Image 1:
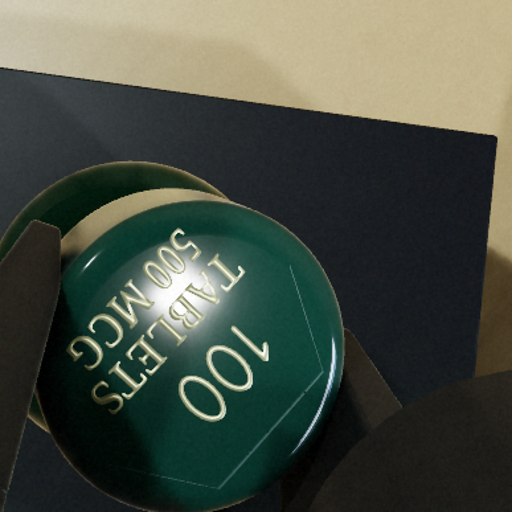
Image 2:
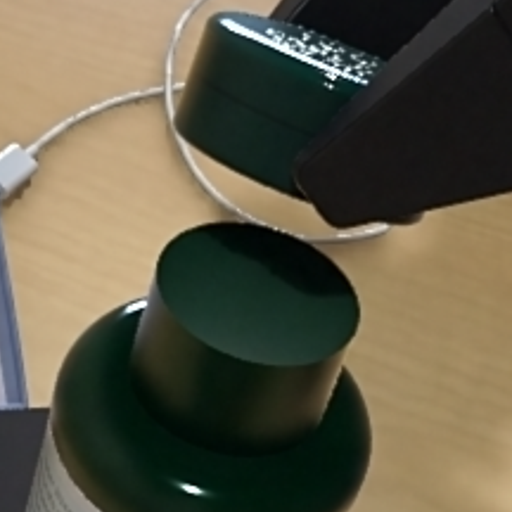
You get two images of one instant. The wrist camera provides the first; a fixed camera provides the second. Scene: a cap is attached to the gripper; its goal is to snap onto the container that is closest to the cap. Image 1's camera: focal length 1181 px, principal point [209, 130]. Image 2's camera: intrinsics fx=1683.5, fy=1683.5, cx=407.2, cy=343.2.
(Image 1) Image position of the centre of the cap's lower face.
[166, 329]
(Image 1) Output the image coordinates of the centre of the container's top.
[110, 287]
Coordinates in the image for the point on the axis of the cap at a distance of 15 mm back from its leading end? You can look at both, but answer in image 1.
[193, 356]
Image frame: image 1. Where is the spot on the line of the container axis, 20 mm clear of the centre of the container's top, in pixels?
[93, 271]
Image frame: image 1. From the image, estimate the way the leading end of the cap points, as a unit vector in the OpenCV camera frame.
[-0.26, -0.07, 0.96]
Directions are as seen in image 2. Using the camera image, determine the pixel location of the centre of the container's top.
[259, 290]
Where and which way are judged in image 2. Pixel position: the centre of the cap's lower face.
[297, 171]
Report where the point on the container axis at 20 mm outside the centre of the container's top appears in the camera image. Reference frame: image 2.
[295, 186]
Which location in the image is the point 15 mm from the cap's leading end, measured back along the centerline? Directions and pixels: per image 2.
[334, 77]
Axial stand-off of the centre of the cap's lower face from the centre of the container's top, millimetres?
13.9 mm
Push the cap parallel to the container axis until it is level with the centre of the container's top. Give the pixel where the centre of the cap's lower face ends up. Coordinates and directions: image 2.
[273, 242]
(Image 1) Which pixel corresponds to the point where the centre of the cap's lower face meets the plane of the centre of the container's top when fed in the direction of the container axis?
[173, 336]
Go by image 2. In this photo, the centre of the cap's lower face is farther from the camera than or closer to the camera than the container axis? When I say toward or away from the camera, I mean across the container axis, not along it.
farther
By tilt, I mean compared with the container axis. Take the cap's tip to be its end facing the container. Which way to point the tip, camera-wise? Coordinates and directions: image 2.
Away from the camera.
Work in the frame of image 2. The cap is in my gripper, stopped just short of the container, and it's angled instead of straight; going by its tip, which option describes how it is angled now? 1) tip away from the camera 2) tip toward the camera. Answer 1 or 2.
2
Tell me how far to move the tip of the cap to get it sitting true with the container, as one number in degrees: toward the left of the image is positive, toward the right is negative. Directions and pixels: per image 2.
-2°
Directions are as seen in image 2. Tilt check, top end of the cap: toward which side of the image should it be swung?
Left
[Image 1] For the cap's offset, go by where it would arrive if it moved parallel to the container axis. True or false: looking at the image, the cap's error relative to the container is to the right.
True
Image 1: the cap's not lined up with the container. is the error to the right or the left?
to the right
